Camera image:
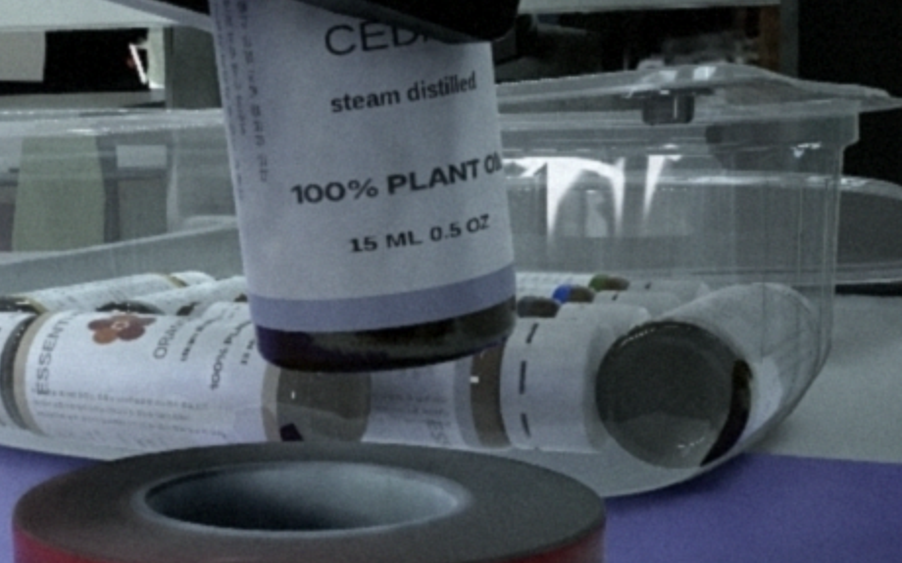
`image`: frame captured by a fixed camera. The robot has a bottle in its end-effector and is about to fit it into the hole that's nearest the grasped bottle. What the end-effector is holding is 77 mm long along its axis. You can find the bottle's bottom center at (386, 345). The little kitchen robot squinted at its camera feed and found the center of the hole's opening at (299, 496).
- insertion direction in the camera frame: [0.04, 1.00, 0.08]
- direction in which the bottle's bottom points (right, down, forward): [0.15, 0.98, 0.14]
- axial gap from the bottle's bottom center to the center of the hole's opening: 13 mm
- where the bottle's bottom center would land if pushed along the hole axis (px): (389, 484)
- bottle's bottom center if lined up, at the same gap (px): (295, 354)
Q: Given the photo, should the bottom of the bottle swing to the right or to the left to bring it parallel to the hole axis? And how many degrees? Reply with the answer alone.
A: 6° left
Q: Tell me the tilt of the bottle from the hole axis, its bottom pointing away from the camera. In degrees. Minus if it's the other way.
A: +5
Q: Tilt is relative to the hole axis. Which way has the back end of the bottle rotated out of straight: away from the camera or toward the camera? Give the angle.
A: Toward the camera, 5°
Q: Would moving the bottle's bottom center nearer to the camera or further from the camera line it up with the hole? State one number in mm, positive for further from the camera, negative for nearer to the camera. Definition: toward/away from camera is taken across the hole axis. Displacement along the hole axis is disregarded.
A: -5
